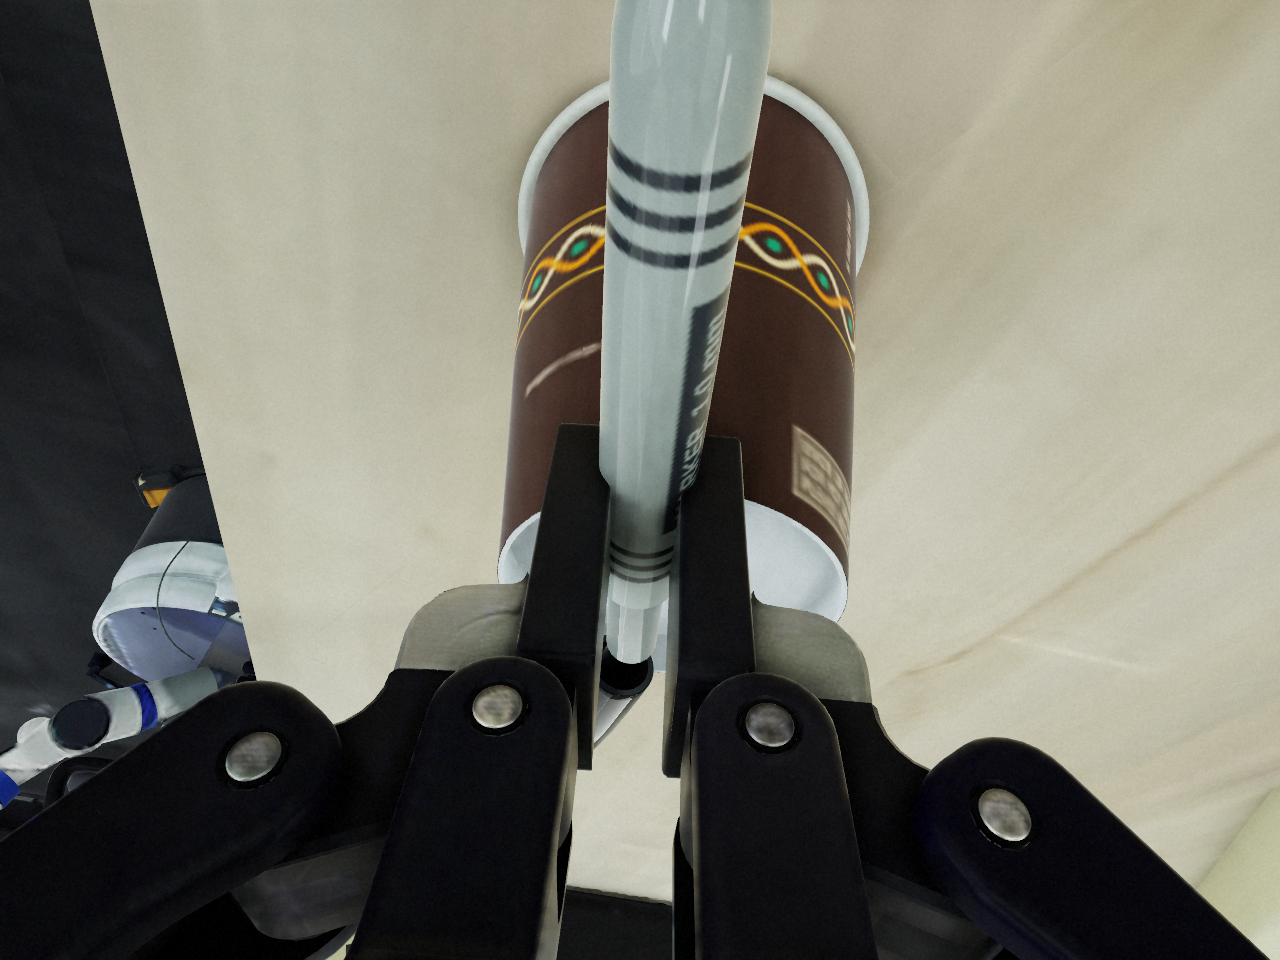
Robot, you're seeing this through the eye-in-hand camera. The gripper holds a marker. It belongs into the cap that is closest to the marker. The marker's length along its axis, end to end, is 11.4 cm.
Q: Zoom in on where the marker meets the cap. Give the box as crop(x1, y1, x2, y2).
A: crop(580, 530, 750, 700)
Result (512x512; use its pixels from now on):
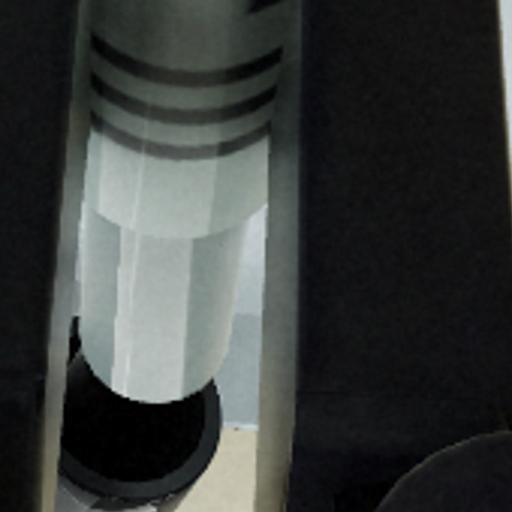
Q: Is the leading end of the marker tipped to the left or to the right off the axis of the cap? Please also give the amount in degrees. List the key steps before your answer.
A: Leading end at (154, 330)
30 mm back along its center line: (177, 93)
If it were straight, that would be at (331, 69)
The difference has a component of 149.8 px to the left
At about 19.35 px/mm, that's 149.8 / 19.35 = 7.7 mm
Its back end leans asin(7.7 / 30) = 15° that way, so its leading end points to the right
Answer: right, 15 deg
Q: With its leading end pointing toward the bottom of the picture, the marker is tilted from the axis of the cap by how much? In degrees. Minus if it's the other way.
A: -4
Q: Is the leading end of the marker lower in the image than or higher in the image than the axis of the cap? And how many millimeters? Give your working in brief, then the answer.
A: Leading end at (154, 330), cap at (125, 401)
Gap along the axis ≈ 6.5 mm
Pushed straight in, it lands at (123, 376)
Its miss has a component of 24.7 px toward the top of the picture
Scale that way ≈ 15.08 px/mm
Offset = 24.7 / 15.08 = 1.6 mm
Answer: higher, 1.6 mm
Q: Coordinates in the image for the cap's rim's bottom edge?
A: (124, 482)
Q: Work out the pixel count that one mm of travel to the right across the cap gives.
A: 15.8
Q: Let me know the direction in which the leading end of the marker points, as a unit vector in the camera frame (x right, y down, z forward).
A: [-0.05, 0.56, 0.83]
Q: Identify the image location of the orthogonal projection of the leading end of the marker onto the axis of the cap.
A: (156, 356)
